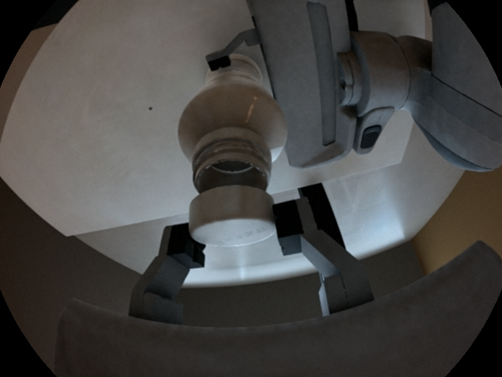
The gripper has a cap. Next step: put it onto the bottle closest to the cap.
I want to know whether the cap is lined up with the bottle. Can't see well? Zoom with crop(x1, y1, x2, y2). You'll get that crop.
crop(160, 130, 300, 270)
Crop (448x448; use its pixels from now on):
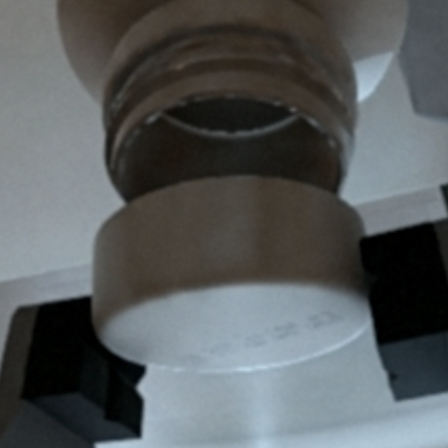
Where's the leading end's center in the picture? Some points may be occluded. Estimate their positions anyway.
[230, 250]
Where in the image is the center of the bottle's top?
[230, 182]
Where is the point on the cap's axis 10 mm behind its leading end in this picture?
[235, 316]
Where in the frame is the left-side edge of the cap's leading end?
[95, 256]
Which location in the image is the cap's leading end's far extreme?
[229, 300]
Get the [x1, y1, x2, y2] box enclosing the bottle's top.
[111, 89, 349, 250]
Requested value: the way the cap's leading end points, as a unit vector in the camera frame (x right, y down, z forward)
[-0.12, -0.84, 0.53]
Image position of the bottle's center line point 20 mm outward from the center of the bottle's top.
[231, 308]
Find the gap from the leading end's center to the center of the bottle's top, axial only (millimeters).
6.1 mm
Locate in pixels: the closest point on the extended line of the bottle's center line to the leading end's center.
[230, 216]
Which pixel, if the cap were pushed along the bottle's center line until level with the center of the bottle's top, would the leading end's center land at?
[229, 216]
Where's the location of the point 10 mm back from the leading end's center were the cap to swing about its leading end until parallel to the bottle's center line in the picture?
[230, 311]
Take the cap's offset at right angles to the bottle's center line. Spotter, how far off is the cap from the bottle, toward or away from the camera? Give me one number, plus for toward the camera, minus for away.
-7.6 mm
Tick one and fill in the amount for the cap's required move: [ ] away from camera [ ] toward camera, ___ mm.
Toward camera, 7.6 mm
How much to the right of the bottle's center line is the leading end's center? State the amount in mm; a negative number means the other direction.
-0.1
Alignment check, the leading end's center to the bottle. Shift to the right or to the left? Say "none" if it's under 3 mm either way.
none
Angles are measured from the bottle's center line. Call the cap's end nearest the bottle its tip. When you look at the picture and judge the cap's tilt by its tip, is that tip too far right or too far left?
The tip is too far left.
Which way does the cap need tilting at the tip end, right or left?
Right
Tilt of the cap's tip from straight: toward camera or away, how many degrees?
Toward, 9°
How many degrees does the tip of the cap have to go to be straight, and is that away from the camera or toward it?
9°, away from the camera
